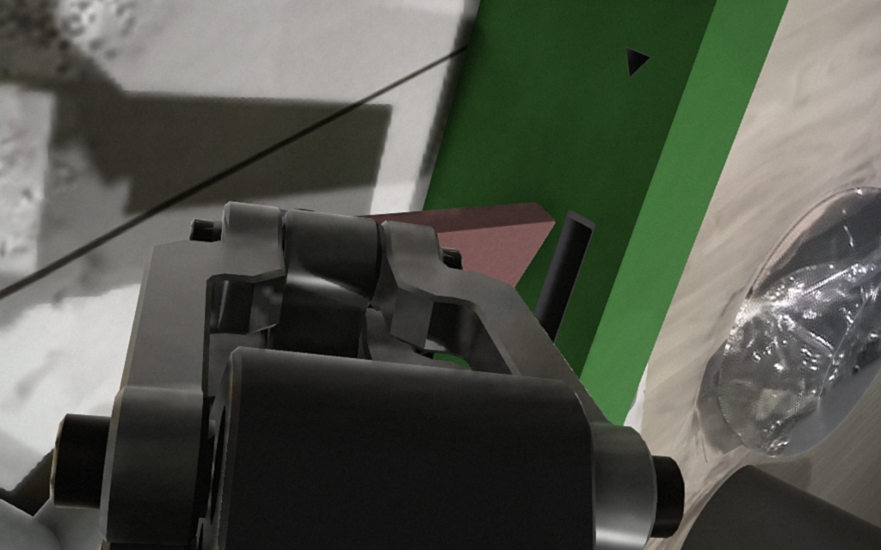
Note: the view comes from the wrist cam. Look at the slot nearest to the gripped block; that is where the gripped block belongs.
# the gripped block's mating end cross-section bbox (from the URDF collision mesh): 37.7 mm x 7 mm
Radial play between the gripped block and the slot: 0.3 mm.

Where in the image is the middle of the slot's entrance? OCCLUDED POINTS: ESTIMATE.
(555, 295)

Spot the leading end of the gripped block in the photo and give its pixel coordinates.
(509, 271)

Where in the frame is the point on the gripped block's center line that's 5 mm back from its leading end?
(496, 273)

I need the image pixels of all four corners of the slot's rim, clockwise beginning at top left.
(567, 216), (592, 229), (543, 370), (520, 355)

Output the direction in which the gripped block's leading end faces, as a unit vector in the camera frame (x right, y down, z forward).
[0.66, -0.12, 0.74]

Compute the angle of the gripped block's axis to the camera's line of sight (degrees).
38 degrees

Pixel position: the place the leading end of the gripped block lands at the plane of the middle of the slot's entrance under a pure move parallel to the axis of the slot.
(550, 263)

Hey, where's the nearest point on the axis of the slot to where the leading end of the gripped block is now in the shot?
(515, 304)

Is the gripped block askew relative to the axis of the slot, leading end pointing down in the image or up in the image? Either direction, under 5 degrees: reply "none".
none

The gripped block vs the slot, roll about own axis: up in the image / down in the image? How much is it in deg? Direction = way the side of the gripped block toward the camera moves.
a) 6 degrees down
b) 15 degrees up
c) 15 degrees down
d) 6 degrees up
c
